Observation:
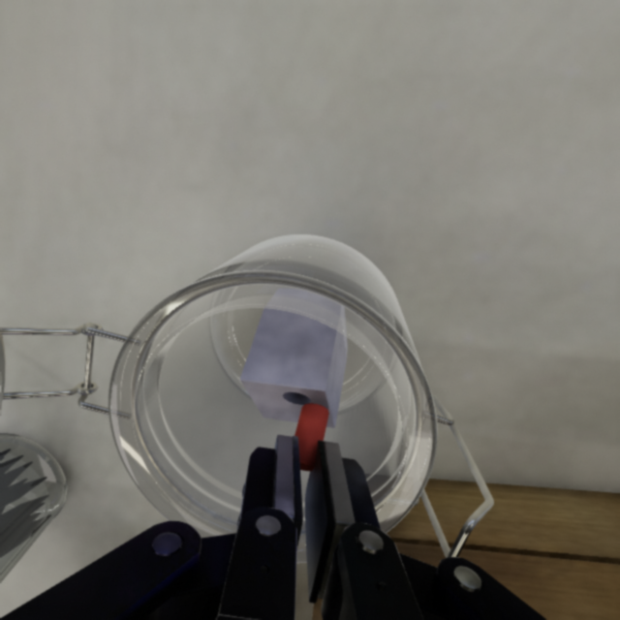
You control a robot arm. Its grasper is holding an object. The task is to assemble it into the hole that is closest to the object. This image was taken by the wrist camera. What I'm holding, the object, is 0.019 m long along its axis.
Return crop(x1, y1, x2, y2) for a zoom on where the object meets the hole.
crop(280, 390, 400, 510)
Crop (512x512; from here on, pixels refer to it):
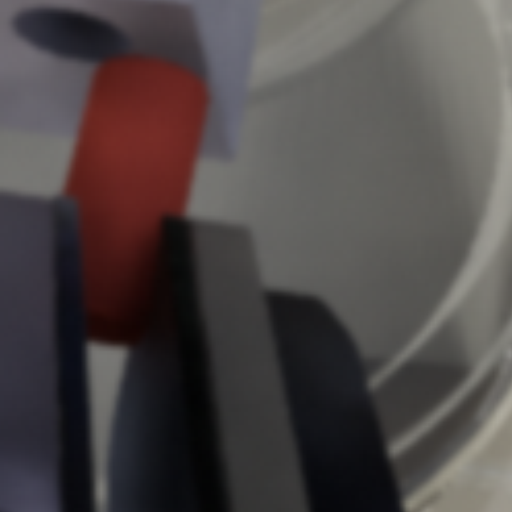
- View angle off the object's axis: 69°
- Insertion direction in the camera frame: [0.20, -0.79, 0.57]
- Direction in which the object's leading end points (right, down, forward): [0.21, -0.80, 0.57]
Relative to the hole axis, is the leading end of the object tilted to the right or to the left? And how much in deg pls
0°
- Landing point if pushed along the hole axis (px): [159, 47]
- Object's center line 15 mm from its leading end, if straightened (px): [114, 269]
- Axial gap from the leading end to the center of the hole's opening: 2.5 mm
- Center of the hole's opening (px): [72, 35]
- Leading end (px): [153, 77]
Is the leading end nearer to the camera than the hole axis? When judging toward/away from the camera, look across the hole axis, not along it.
Yes
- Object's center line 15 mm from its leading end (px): [113, 269]
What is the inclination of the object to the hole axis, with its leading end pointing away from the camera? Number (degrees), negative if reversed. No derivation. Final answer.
0
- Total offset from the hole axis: 7.3 mm
